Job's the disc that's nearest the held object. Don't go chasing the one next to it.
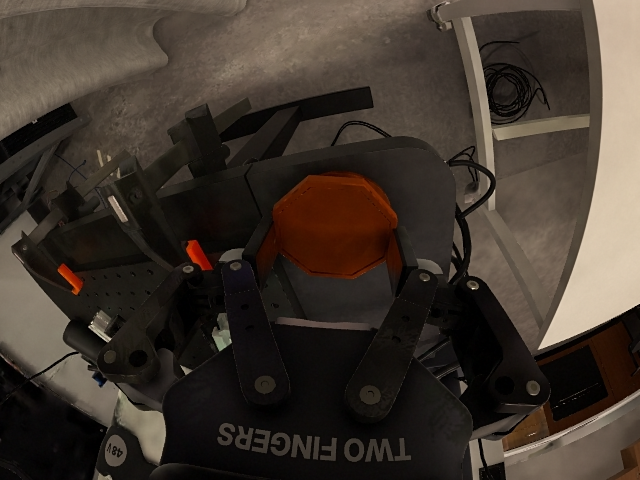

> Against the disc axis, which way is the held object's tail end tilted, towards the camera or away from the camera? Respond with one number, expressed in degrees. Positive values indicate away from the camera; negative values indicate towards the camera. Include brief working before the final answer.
If it were straight, the held object would be seen about 37° from end-on
It's seen about 37° from end-on
Its tail end leans 37 - 37 = 0°
Answer: 0

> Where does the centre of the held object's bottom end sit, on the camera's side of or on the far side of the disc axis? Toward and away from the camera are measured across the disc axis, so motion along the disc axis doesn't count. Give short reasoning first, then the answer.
Leading end at [334, 228], disc at [340, 220]
Gap along the axis ≈ 25.2 mm
Pushed straight on, it lands at [335, 204]
Its miss has a component of 16.2 px towards the camera
Scale that way ≈ 1.33 px/mm
Offset = 16.2 / 1.33 = 12.2 mm
Answer: Camera's side

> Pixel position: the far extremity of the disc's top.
[338, 258]

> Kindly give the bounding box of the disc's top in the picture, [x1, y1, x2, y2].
[289, 174, 391, 258]

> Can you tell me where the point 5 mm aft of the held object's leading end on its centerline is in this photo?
[333, 234]

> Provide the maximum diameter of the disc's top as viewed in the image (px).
103

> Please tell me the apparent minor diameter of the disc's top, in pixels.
84

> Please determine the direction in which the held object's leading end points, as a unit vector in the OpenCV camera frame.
[0.09, -0.63, 0.77]

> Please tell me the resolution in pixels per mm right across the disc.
1.6

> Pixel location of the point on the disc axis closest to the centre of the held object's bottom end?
[339, 246]

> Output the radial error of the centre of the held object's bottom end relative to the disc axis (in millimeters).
12.7
